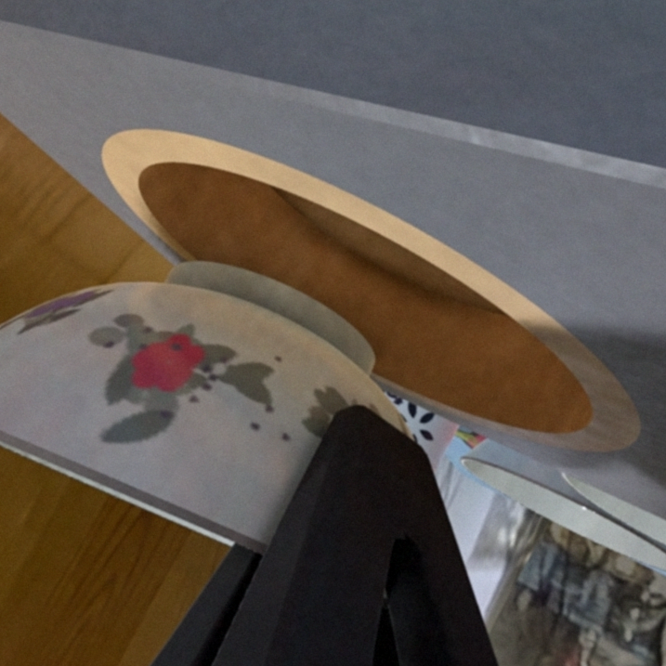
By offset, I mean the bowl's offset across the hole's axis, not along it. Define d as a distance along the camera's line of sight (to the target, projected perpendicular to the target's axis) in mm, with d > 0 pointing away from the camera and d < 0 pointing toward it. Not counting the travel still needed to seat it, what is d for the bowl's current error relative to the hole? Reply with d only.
12.2
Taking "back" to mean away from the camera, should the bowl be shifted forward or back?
forward
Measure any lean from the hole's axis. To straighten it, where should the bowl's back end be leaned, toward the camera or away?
It should be leaned away from the camera.
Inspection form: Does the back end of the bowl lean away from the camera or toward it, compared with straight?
The back end leans 9.2° toward the camera.
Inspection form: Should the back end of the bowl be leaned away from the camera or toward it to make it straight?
The back end should be leaned 9.2° away from the camera.
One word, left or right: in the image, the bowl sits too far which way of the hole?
left
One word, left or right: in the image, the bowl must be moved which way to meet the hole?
right
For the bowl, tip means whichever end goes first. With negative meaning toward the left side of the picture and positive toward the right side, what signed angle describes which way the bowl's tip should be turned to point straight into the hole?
+5.6°
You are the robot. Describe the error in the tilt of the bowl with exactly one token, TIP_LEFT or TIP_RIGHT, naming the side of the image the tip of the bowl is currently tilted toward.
TIP_LEFT
